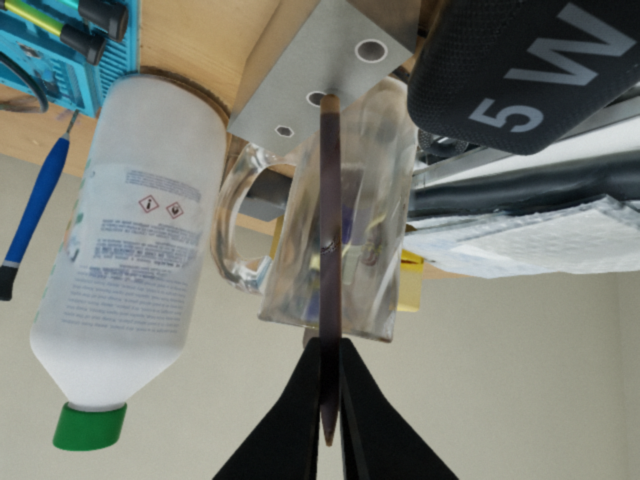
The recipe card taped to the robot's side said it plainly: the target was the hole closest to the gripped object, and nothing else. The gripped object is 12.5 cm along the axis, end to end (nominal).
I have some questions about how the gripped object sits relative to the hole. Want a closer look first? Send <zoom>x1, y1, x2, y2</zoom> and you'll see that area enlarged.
<zoom>250, 50, 370, 170</zoom>
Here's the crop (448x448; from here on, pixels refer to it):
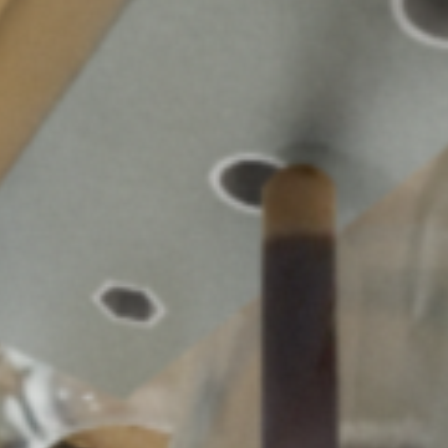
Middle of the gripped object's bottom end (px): (299, 180)
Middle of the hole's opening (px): (258, 184)
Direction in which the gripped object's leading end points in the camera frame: [0.01, -0.97, 0.25]
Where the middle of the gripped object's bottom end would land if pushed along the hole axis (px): (303, 158)
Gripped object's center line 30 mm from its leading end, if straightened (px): (250, 428)

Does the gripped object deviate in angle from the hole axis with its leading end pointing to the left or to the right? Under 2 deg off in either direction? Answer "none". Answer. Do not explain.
Left

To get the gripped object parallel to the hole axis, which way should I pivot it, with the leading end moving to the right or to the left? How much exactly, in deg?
Right, 9 deg

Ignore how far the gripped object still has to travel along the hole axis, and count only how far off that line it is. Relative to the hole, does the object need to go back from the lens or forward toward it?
Back from the lens, 6 mm.

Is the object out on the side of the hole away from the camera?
No
